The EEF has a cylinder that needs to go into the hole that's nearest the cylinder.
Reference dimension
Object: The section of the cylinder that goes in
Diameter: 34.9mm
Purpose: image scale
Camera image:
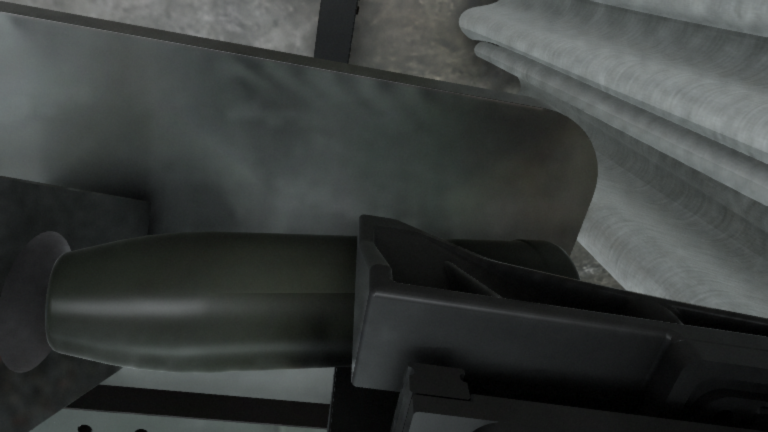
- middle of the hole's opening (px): [40, 300]
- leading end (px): [56, 301]
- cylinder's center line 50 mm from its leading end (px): [256, 300]
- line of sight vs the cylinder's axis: 78°
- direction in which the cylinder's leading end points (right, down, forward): [-0.94, -0.05, -0.33]
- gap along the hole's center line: 5.8 mm
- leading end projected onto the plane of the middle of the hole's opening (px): [31, 299]
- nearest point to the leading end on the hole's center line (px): [63, 302]
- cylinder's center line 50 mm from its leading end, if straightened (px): [254, 321]
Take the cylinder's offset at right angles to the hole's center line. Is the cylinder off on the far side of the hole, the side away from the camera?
No
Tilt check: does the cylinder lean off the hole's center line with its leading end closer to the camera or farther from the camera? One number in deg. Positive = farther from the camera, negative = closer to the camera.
-12
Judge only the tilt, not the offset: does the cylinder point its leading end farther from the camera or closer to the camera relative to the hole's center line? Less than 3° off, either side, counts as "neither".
closer
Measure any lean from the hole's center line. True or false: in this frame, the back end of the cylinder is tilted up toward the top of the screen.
True
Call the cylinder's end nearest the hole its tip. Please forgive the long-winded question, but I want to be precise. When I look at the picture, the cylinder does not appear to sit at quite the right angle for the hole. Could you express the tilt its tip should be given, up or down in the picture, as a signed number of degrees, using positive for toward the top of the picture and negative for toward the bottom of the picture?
+7°
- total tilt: 14°
